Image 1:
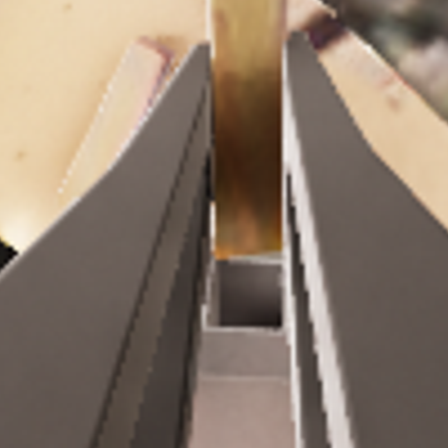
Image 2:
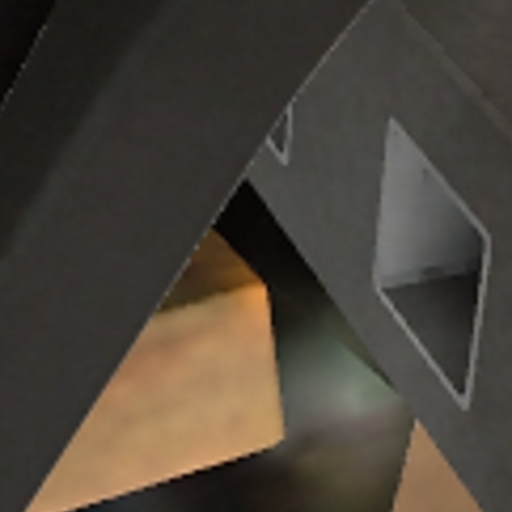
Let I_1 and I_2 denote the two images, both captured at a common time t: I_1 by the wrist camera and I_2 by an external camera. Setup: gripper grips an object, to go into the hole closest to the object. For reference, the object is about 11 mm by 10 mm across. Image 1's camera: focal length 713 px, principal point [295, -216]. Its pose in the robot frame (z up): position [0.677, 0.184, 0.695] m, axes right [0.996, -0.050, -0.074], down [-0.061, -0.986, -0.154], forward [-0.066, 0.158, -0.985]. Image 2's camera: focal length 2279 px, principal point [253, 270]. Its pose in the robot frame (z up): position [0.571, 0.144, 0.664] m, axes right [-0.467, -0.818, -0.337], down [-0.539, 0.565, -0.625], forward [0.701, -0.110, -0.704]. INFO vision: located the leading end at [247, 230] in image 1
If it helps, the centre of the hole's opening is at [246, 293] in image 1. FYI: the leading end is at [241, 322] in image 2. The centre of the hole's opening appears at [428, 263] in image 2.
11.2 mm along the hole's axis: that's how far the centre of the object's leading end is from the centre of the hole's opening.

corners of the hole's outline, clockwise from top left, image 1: [214, 259], [285, 263], [282, 330], [204, 326]
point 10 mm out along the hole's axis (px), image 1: [247, 245]
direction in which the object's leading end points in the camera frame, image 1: [-0.01, 0.98, 0.19]
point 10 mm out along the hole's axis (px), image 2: [262, 294]
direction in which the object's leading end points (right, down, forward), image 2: [0.92, -0.27, 0.28]
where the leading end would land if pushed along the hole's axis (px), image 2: [426, 287]
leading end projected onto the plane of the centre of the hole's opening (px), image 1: [246, 283]
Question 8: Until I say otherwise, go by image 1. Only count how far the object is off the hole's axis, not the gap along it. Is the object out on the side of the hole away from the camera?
Yes
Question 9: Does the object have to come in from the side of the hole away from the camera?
Yes
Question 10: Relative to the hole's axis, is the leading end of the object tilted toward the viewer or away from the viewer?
toward
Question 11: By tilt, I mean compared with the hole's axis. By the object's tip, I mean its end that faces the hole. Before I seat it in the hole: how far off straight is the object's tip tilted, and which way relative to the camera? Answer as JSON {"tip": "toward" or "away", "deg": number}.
{"tip": "toward", "deg": 6}
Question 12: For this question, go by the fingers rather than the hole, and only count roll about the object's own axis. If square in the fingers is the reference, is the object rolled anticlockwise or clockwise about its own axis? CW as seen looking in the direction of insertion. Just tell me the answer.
anticlockwise
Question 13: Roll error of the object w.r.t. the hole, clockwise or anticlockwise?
anticlockwise
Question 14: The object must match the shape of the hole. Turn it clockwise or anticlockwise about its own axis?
clockwise
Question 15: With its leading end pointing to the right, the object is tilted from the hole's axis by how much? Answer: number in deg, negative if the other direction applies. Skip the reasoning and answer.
1
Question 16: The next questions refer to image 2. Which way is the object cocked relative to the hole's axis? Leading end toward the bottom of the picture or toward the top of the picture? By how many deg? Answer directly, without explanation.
up, 6°
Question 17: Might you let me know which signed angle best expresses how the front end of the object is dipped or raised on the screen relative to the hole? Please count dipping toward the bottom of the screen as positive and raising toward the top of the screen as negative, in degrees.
-6°
